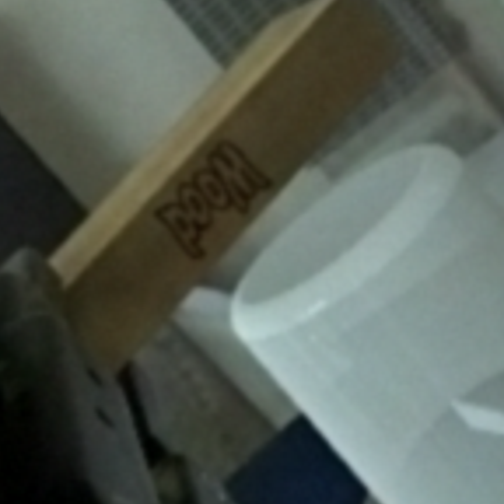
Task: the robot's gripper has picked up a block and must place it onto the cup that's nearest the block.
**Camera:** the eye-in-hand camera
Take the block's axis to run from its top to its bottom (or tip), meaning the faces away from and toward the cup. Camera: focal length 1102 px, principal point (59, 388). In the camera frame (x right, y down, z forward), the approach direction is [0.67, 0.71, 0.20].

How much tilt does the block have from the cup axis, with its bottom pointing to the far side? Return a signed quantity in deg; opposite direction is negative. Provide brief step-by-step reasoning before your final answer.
If it were straight, the block would be seen about 79° from end-on
It's seen about 74° from end-on
Its top leans 79 - 74 = 5° to the near side, so its bottom points to the far side
So: +5

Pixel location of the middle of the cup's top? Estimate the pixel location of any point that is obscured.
(327, 227)

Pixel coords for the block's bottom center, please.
(221, 224)

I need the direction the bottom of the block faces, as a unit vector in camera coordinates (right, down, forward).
[0.68, 0.68, 0.28]

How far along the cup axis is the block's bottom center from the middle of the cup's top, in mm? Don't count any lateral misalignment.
12.3 mm

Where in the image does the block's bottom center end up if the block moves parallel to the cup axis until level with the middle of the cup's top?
(269, 280)

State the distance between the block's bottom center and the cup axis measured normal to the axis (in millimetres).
12.6
